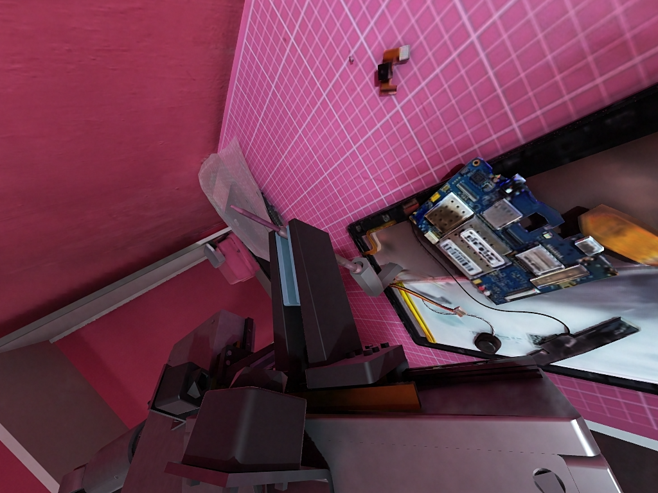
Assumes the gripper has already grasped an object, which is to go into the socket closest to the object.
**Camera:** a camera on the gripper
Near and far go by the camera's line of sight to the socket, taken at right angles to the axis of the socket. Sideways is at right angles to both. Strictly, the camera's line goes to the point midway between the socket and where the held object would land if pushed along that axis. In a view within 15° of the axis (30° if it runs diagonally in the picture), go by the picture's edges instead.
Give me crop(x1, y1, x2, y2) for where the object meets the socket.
crop(290, 200, 390, 300)
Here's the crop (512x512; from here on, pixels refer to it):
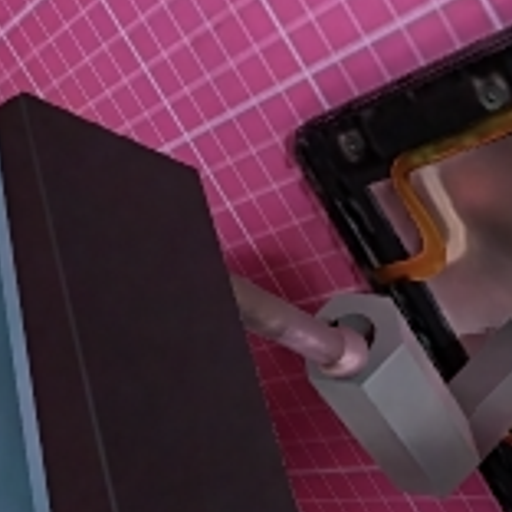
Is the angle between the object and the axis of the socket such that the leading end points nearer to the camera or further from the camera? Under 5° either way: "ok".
Further
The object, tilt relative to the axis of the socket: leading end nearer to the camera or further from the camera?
Further
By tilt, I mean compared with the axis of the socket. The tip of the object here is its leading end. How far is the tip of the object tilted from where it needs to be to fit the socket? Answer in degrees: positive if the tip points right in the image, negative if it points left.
+14°
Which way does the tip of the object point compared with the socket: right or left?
Right
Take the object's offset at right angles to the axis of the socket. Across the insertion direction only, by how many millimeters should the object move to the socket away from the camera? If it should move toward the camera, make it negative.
+4.8 mm
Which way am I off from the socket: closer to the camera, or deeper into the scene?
Closer to the camera.
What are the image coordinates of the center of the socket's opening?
(349, 337)
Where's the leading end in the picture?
(348, 356)
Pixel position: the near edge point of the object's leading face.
(361, 374)
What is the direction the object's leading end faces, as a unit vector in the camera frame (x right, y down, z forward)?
[0.57, 0.31, 0.76]
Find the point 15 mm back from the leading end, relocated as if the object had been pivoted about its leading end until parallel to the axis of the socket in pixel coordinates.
(311, 306)
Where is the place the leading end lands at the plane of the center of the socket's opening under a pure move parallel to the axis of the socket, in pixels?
(354, 364)
